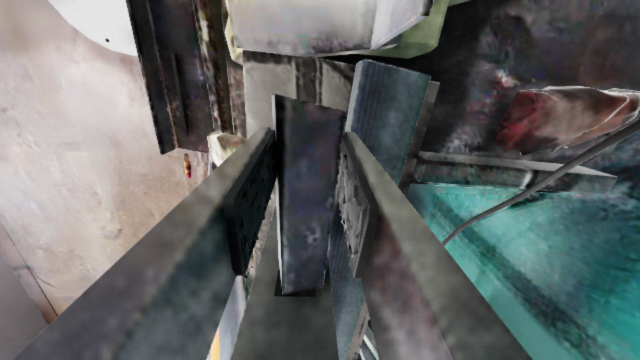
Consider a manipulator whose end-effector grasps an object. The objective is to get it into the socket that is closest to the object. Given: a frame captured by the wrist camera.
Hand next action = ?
Twist the object 12° clockwise, as seen from its tail end. Then slide it straight in.

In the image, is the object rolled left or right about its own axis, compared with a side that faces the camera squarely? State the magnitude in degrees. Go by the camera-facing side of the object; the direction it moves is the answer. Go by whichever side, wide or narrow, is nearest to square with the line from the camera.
right, 11°

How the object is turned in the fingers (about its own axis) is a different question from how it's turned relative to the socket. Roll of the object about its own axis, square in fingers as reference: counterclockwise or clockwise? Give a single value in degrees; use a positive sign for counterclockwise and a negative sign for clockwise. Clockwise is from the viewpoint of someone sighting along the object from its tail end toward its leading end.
+12

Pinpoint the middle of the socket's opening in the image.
(298, 275)

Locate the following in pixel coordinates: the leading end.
(299, 272)

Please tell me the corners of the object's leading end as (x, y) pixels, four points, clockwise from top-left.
(278, 258), (312, 254), (323, 289), (282, 295)

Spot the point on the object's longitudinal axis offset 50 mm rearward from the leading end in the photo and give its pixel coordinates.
(302, 193)

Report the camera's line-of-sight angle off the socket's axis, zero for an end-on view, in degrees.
43°

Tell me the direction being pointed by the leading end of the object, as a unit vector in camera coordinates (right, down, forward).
[-0.07, 0.93, 0.37]

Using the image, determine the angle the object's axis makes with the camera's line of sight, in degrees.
45°

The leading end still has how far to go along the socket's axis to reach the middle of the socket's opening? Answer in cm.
0.19 cm

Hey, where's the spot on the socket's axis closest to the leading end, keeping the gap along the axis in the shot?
(299, 272)

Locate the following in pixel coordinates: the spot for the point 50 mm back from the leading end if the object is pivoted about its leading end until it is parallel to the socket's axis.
(302, 194)

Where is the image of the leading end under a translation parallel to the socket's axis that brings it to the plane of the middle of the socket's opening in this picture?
(299, 274)
